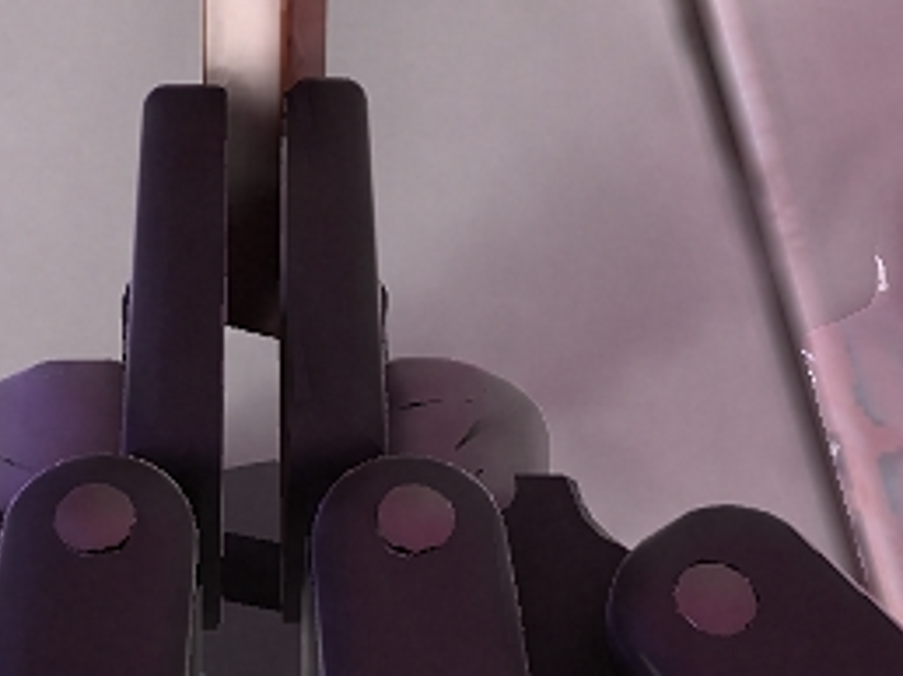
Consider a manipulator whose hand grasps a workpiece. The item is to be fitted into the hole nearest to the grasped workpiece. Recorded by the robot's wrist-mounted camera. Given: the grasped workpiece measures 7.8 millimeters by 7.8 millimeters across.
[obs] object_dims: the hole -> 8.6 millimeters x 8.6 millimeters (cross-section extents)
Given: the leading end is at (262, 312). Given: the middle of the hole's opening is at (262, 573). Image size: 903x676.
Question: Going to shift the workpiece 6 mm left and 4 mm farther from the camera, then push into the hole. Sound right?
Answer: Not yet. That move goes the wrong way. Tilt the workpiece's back end 13° right and 8° closer to the camera, pivoting on its leading end. Turn it 22° counterclockwise, as seen from its back end. Move the workpiece 6 mm right and 4 mm farther from the camera. Then guide it straight in.

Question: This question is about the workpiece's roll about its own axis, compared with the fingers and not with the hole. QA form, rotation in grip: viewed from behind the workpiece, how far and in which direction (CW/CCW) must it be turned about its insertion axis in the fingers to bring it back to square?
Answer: 27° CCW

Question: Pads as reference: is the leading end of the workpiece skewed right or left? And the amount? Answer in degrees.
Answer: 0°

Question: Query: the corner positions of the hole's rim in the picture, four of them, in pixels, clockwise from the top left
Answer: (222, 530), (309, 549), (303, 617), (212, 597)

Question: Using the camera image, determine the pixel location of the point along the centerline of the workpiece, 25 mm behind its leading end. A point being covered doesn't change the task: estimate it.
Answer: (265, 38)

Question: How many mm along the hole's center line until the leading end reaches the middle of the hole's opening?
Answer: 33 mm

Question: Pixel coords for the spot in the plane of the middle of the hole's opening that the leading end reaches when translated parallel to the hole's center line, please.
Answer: (190, 583)

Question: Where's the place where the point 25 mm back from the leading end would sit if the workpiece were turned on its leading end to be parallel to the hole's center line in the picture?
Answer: (327, 68)
